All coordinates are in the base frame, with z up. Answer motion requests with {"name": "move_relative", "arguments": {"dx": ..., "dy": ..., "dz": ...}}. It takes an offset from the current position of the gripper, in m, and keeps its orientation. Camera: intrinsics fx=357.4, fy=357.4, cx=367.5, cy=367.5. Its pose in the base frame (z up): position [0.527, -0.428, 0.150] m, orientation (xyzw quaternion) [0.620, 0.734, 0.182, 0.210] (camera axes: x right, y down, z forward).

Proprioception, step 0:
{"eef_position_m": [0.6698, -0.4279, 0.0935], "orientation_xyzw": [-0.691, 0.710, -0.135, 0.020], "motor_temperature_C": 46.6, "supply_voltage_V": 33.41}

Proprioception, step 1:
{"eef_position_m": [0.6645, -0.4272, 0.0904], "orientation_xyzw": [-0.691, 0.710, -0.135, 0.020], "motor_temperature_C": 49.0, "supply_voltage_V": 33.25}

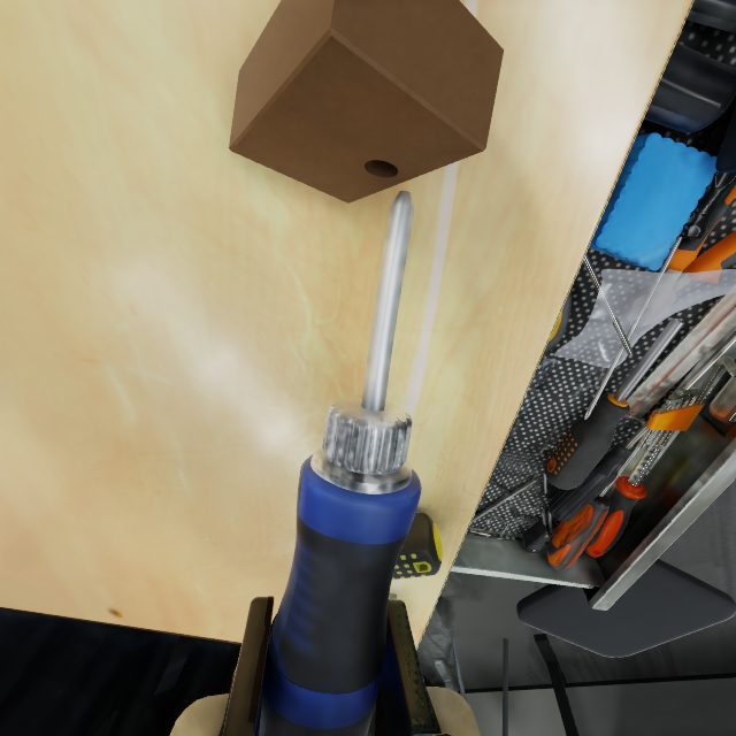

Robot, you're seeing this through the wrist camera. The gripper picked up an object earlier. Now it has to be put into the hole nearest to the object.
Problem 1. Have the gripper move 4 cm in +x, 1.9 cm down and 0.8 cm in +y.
{"name": "move_relative", "arguments": {"dx": 0.0400, "dy": 0.0080, "dz": -0.0190}}
